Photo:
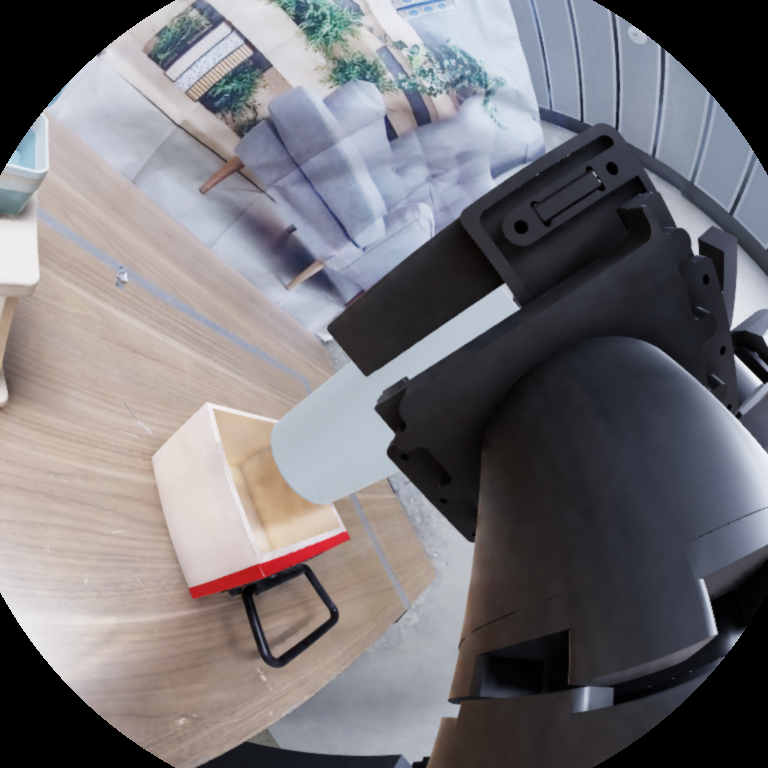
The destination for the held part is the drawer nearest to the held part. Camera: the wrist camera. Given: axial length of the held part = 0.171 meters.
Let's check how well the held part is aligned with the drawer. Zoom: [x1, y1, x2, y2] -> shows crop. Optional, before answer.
[120, 350, 400, 630]
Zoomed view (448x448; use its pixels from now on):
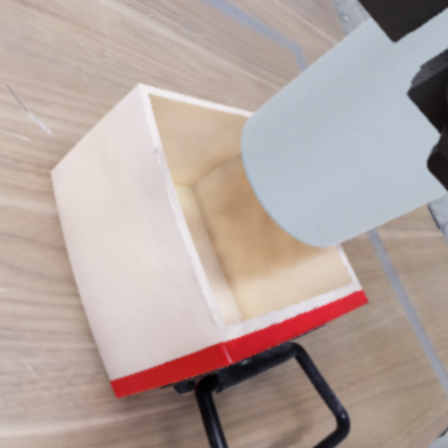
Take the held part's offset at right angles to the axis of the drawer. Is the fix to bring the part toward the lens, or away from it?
Toward the lens, 5.3 mm.
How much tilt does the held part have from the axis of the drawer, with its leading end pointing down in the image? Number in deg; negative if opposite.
0
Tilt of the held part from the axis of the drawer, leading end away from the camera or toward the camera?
away
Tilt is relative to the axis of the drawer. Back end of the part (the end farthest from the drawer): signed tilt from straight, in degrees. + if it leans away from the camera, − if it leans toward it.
-4°
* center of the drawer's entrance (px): [257, 202]
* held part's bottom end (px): [296, 177]
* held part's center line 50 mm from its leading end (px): [380, 125]
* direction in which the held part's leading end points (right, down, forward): [-0.81, 0.54, 0.21]
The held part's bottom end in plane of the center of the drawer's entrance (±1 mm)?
no
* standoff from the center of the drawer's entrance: 23.1 mm
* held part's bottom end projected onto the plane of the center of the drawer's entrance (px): [262, 198]
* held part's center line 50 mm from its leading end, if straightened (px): [382, 124]
